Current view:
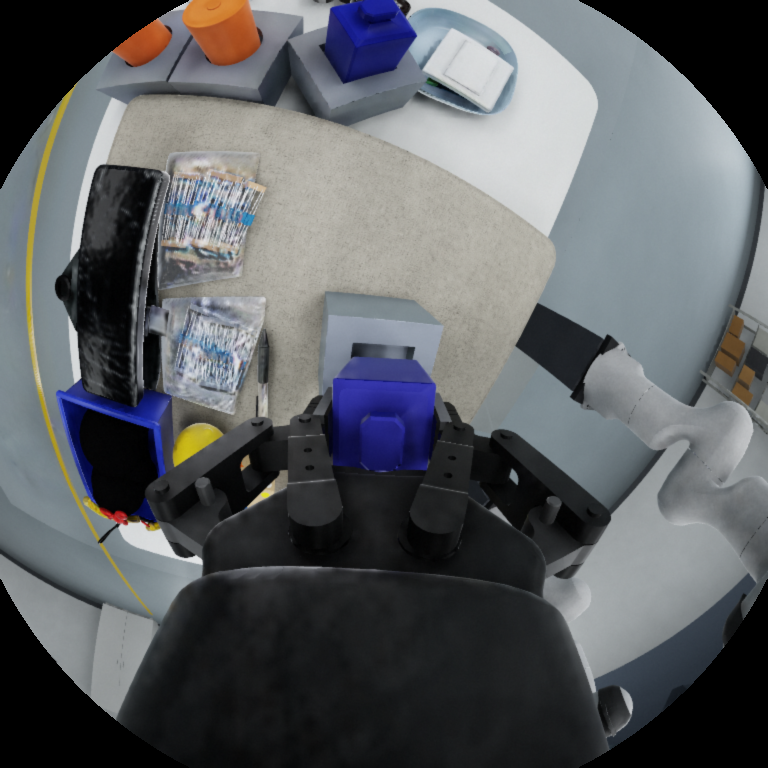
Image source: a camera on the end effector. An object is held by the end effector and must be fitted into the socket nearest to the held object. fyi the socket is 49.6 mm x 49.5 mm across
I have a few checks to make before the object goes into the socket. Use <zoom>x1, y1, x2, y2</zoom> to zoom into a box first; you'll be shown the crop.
<zoom>230, 270, 530, 570</zoom>
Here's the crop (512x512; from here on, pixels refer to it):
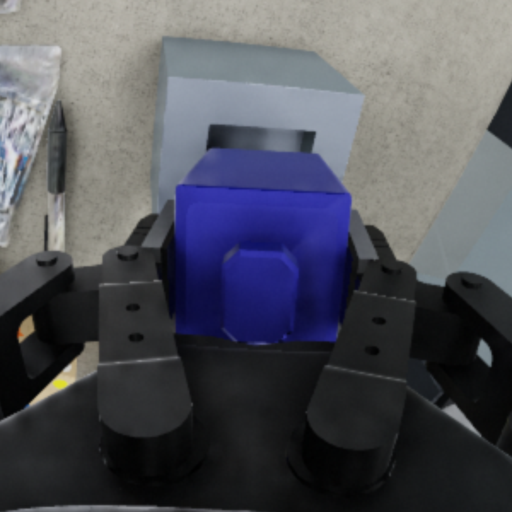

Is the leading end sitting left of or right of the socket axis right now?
Left

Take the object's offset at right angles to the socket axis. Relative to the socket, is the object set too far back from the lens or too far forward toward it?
Too far forward toward the lens, 5 mm.

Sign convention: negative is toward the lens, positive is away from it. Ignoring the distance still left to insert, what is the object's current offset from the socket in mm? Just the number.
-5

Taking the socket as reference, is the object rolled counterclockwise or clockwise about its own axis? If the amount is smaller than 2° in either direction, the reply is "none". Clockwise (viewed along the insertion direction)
Counterclockwise

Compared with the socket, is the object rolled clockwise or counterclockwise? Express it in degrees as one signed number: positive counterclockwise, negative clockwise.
+4

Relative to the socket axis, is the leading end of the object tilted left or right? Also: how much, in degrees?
Right, 5°

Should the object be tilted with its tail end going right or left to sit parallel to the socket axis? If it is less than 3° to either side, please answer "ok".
Right

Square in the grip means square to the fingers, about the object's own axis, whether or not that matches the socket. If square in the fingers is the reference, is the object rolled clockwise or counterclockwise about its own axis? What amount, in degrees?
0°

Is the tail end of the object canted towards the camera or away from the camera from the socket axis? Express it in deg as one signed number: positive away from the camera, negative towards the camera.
-23

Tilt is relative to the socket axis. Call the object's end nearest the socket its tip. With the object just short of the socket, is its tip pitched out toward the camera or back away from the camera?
Back away from the camera
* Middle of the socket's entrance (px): [255, 176]
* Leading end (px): [261, 204]
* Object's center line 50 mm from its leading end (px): [260, 241]
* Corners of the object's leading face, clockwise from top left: [208, 147], [320, 153], [311, 259], [205, 253]
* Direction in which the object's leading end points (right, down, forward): [0.01, -0.21, 0.98]
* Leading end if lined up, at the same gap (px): [271, 212]
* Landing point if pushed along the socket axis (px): [247, 169]
